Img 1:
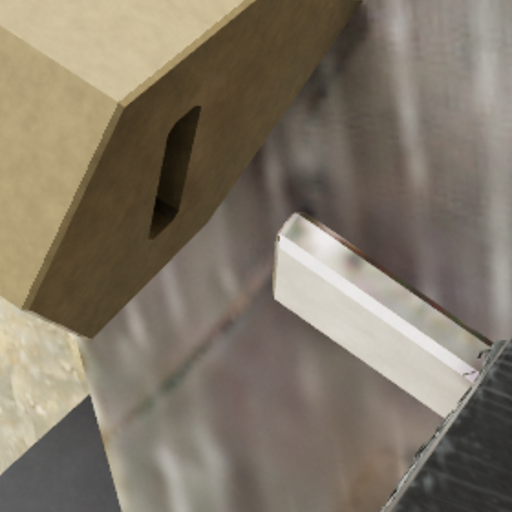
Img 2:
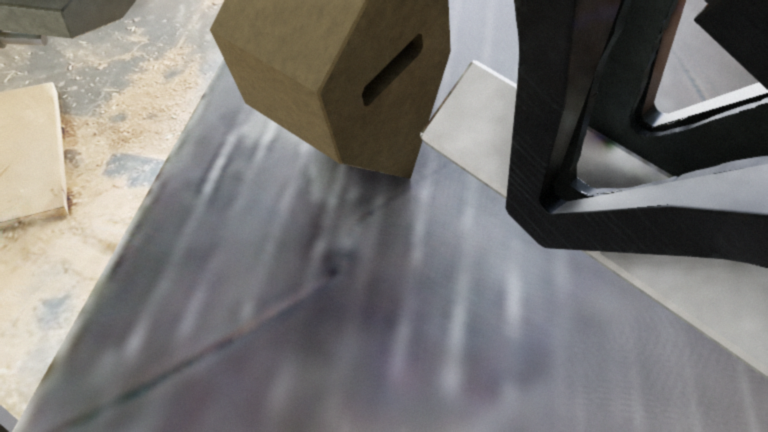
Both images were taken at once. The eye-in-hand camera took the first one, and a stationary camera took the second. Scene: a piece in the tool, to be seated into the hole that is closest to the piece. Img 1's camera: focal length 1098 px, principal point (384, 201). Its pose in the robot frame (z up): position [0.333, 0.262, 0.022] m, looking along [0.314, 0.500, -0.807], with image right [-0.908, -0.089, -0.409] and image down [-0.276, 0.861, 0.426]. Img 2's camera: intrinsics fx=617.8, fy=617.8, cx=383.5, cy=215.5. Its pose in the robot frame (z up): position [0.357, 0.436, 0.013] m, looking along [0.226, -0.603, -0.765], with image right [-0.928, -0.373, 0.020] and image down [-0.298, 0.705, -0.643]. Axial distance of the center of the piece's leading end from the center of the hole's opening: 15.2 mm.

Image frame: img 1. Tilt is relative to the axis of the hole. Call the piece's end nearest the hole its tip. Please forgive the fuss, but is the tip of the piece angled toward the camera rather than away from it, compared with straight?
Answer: Yes

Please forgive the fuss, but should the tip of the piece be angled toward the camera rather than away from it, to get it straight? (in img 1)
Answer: No

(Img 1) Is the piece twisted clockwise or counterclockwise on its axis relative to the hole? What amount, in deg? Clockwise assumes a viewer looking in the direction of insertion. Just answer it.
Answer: counterclockwise, 19.3 degrees

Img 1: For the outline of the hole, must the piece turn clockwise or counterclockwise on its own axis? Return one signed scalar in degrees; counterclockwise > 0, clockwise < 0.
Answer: -19.3
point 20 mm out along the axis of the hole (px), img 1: (314, 268)
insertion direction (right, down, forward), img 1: [-0.83, -0.53, 0.14]
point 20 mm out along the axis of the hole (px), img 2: (464, 107)
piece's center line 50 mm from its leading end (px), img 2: (648, 233)
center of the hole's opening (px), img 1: (173, 175)
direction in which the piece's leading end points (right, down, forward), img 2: [-0.72, -0.58, 0.38]

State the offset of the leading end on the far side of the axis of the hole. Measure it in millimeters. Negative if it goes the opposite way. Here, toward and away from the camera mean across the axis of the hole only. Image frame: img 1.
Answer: 0.2
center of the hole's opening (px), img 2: (393, 69)
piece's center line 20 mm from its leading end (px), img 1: (422, 346)
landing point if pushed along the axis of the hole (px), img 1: (171, 179)
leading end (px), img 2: (445, 98)
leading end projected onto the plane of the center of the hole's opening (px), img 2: (392, 69)
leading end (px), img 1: (277, 250)

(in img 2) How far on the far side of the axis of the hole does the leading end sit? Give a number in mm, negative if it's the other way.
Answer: -0.5
